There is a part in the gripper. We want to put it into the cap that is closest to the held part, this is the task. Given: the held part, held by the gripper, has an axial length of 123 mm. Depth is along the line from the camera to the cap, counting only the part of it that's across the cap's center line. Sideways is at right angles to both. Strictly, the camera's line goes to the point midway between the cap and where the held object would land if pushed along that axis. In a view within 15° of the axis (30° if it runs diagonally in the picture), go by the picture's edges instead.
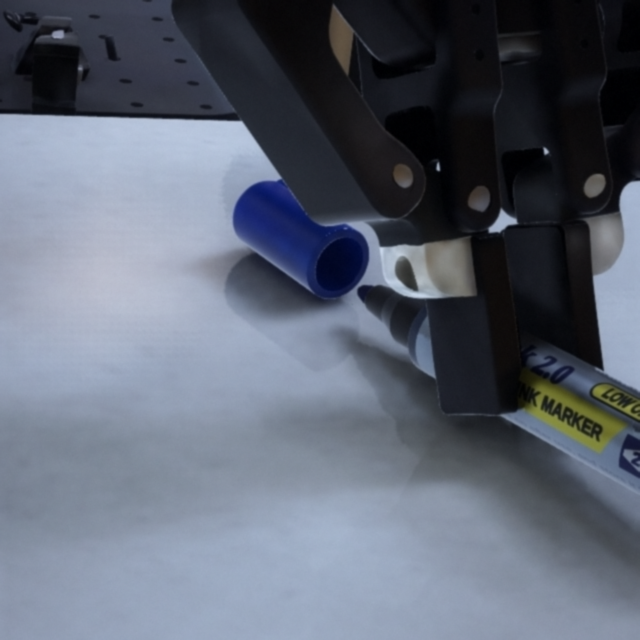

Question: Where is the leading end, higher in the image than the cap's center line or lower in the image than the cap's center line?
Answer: Lower
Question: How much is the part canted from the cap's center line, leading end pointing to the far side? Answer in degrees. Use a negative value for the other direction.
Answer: +3
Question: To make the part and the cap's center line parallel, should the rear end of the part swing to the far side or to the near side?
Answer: Far side
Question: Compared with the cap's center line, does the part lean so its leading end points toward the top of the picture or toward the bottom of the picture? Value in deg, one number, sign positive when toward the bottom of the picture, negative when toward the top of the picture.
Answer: +3
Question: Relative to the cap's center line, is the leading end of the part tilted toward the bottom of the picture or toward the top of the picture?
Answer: Down
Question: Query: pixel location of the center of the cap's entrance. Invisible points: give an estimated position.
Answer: [339, 264]
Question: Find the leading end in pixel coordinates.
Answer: [359, 289]
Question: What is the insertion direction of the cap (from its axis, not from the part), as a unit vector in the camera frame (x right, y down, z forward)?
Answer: [-0.57, -0.40, 0.72]
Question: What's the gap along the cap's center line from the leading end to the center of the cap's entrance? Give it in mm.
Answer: 9 mm
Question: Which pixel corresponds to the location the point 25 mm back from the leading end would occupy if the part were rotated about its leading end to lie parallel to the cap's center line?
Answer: [424, 333]
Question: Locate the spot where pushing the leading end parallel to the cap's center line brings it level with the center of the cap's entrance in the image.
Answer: [336, 274]
